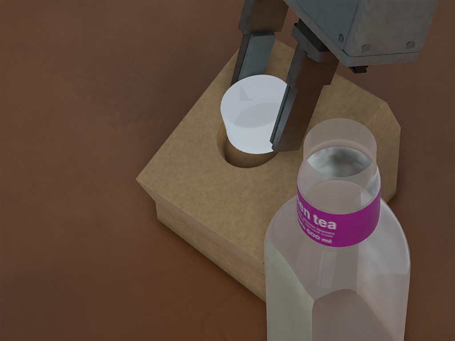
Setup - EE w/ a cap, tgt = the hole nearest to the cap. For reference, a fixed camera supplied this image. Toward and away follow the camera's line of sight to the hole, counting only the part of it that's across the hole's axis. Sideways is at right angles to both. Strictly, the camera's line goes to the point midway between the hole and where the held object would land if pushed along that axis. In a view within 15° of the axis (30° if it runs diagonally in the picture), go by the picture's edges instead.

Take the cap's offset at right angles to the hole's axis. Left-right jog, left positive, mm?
7.9 mm
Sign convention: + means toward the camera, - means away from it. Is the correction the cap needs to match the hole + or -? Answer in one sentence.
The correction is -.
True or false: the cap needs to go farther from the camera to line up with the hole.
True
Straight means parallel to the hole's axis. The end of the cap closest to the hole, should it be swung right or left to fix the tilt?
It should be swung right.
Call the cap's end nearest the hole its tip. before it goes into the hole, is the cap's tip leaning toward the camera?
yes
